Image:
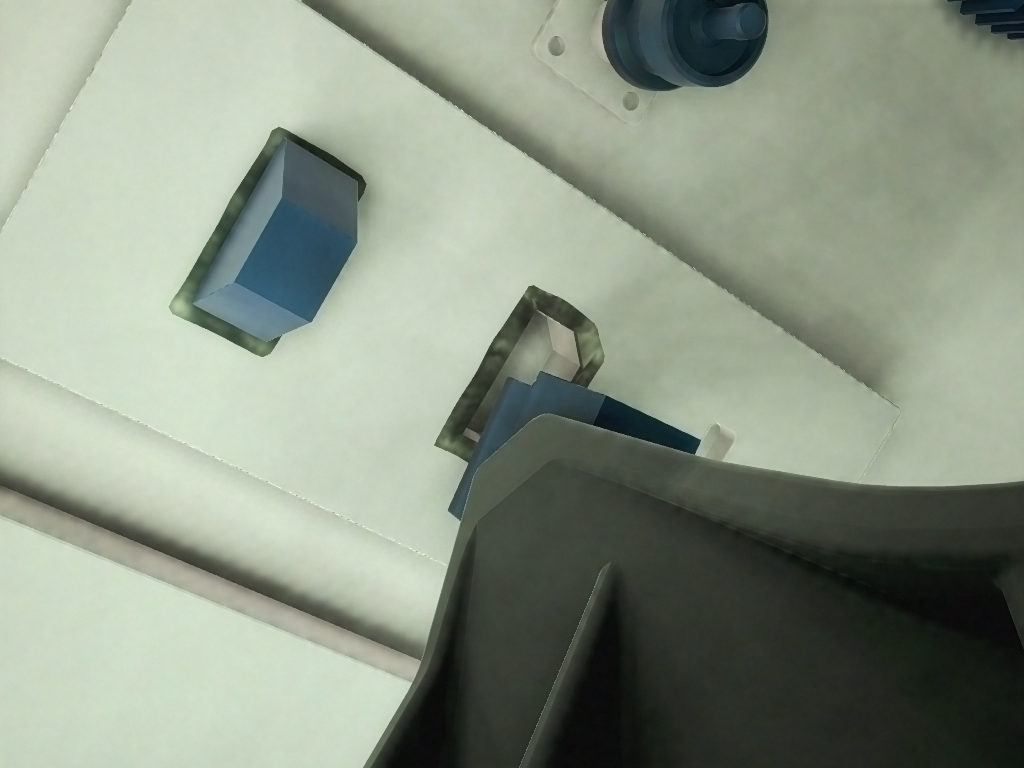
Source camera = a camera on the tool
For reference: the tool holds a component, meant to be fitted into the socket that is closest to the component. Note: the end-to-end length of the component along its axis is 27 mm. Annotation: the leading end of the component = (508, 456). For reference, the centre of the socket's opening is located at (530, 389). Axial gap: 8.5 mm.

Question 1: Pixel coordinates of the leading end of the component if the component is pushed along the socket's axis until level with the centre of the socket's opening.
(486, 435)
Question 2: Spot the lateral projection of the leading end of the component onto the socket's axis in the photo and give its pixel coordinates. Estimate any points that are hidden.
(555, 408)
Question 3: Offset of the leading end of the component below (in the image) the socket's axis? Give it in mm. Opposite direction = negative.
5.5
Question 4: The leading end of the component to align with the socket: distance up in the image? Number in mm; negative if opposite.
5.5
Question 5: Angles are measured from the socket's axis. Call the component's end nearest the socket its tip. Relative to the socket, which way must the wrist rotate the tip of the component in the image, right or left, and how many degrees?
Right, 2 degrees
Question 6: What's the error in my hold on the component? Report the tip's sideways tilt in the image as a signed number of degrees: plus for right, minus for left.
-2°
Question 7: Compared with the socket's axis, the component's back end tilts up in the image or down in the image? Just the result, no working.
Up
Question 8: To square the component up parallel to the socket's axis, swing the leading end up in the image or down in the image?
Up
